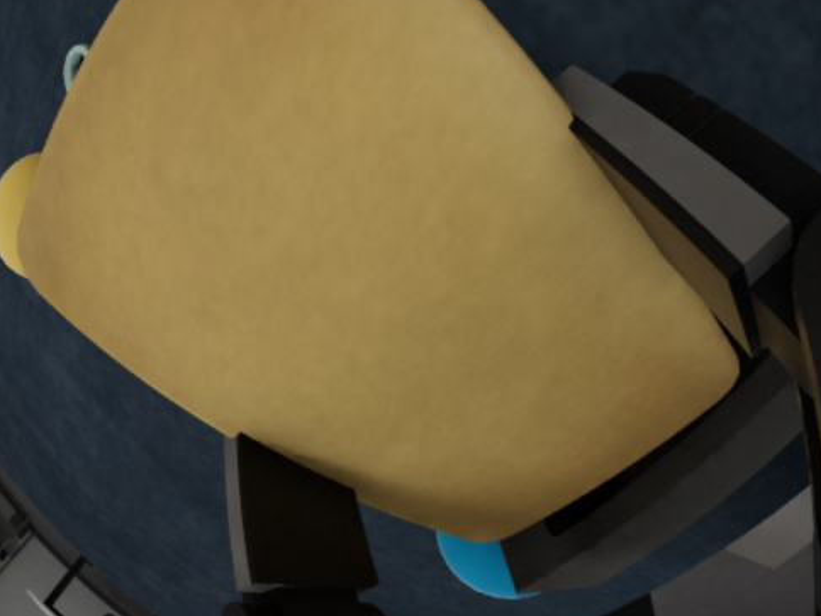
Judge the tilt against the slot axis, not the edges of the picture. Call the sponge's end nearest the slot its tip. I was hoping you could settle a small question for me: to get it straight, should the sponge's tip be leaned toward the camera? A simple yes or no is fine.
Yes
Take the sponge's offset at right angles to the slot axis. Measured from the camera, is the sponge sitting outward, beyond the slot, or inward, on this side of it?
Outward
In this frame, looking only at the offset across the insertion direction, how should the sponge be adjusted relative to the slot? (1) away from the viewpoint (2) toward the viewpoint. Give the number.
2
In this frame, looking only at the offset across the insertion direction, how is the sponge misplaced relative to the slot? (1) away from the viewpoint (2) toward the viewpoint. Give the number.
1
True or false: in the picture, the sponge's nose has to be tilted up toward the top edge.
True
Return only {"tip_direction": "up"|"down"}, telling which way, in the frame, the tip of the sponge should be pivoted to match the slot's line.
{"tip_direction": "up"}
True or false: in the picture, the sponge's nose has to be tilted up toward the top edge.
True
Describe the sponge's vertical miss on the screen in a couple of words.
Too far down
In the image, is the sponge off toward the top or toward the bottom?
Bottom
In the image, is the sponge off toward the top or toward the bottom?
Bottom
